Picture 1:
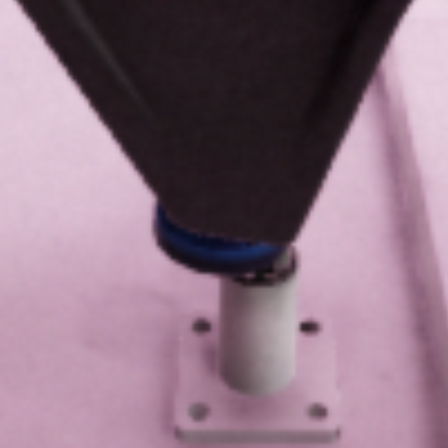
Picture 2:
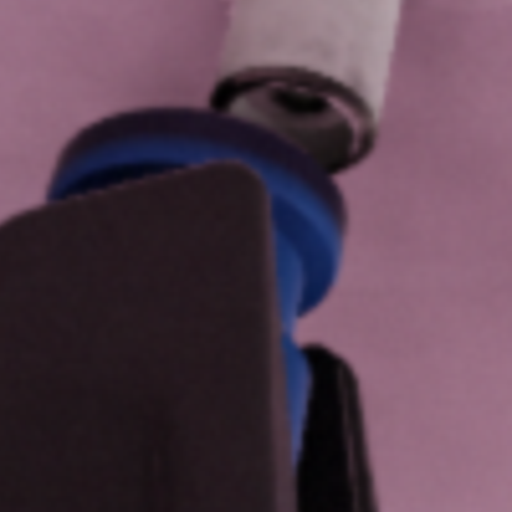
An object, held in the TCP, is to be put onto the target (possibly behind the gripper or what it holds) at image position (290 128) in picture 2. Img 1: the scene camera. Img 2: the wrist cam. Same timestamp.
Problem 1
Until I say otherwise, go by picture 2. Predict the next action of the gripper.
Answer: Shift the object 3 mm to the right and 2 mm nearer to the camera. Then slide it straight on.
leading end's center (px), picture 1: (222, 232)
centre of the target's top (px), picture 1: (259, 255)
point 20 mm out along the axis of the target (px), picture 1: (263, 92)
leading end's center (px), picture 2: (201, 194)
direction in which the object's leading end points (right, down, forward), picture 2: [0.14, -0.68, 0.72]
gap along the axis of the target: 4 mm
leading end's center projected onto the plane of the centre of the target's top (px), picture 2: (216, 135)
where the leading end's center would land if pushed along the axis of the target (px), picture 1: (221, 260)
